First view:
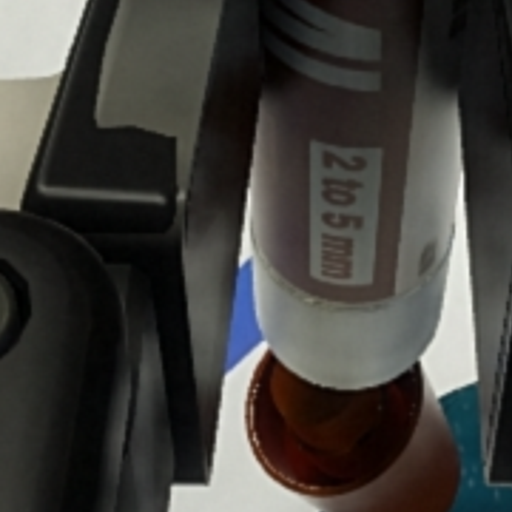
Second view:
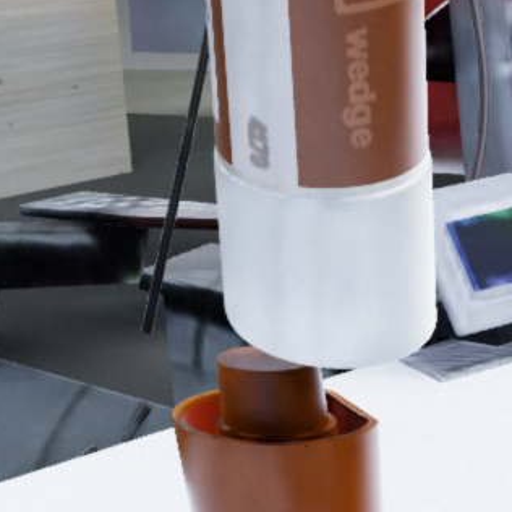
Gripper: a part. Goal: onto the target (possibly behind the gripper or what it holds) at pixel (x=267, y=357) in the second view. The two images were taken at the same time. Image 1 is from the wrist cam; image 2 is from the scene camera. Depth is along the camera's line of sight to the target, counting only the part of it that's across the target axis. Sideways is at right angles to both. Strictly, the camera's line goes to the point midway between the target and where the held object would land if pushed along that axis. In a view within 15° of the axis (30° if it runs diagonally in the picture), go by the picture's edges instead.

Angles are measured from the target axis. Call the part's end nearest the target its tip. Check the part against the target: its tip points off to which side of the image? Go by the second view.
Left
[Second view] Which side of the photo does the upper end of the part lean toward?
The right.
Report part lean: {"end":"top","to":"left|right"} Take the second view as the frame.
{"end":"top","to":"right"}
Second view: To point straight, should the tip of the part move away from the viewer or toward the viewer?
toward
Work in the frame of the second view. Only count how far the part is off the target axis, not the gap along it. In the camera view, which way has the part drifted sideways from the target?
To the right
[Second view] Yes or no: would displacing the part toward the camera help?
No
